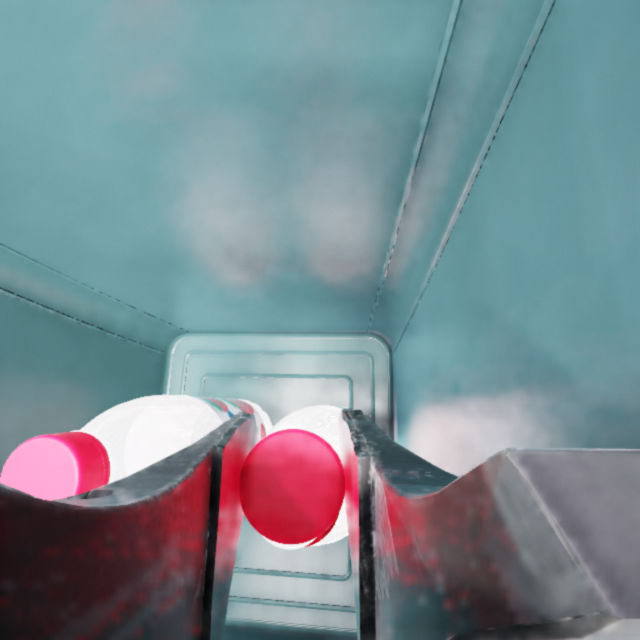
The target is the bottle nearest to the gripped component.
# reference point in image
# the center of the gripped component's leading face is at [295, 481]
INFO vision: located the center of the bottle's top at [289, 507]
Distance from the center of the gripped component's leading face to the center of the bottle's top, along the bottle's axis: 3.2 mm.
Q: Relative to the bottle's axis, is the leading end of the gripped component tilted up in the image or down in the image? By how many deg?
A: 6° down

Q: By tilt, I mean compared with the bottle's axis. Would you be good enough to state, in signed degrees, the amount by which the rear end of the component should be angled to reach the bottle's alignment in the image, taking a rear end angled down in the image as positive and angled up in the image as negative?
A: +6°

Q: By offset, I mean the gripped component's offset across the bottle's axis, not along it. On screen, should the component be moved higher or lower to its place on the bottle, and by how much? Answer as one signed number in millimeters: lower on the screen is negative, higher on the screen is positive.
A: -9 mm

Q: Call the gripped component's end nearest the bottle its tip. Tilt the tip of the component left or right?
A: Right

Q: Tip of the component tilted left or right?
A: Left

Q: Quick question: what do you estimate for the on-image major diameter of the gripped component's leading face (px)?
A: 108

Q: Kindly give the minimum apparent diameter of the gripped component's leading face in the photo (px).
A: 99

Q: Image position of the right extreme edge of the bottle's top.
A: [327, 509]

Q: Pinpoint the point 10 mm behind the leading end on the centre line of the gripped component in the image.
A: [292, 483]

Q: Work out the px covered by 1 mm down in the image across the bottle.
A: 3.4

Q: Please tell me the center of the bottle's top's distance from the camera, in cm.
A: 14.1 cm

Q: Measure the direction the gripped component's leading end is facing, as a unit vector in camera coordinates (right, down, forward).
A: [0.03, 0.31, 0.95]

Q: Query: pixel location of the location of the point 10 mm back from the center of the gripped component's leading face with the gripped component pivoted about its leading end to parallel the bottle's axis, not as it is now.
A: [289, 487]

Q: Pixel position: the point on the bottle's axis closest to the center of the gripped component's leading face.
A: [287, 510]

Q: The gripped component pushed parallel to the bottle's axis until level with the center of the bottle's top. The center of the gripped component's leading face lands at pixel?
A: [297, 479]
